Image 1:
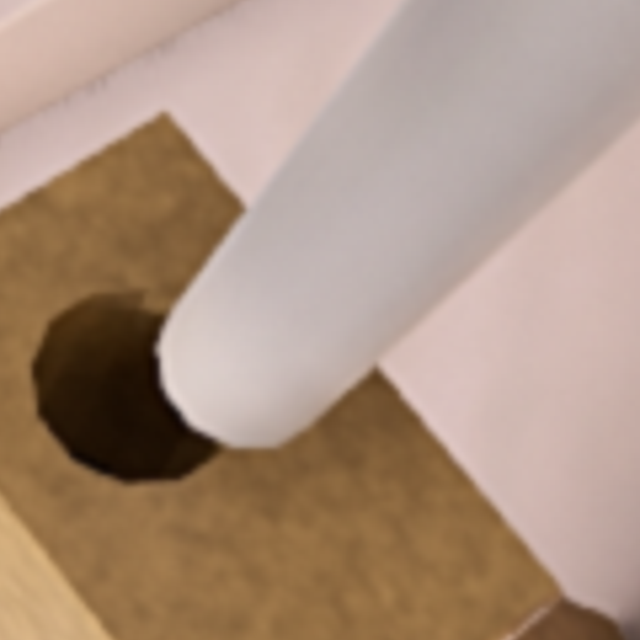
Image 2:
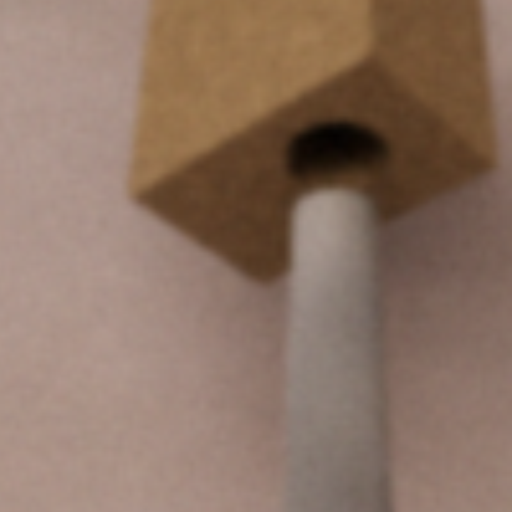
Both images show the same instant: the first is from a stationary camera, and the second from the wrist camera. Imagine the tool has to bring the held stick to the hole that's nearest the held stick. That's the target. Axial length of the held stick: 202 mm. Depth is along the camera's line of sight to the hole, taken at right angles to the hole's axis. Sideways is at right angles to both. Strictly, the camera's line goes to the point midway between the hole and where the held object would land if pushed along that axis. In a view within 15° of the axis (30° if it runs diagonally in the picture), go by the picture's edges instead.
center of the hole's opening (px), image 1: (136, 385)
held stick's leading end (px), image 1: (241, 367)
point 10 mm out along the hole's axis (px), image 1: (187, 289)
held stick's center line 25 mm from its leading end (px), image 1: (490, 91)
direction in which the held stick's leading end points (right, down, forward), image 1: [-0.32, 0.42, 0.85]
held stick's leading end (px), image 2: (336, 212)
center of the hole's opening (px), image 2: (337, 157)
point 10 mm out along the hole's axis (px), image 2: (338, 240)
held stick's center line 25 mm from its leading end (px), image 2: (338, 454)
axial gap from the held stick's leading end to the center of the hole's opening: 3.3 mm
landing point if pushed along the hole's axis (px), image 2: (336, 186)
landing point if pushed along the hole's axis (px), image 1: (223, 396)
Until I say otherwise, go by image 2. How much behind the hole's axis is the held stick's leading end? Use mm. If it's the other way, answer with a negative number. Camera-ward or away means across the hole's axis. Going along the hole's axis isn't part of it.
4.1
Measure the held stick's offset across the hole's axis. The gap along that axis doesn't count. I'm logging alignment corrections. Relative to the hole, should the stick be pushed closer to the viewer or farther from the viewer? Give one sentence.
It should be pushed closer to the viewer.
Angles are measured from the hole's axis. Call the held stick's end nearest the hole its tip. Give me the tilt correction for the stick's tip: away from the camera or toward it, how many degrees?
Away from the camera, 7°
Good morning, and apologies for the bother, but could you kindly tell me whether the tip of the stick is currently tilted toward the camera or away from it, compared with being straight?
Toward
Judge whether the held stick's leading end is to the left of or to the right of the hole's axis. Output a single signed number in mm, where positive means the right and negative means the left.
-0.2
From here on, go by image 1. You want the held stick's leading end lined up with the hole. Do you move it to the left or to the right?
left
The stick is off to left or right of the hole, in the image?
Right
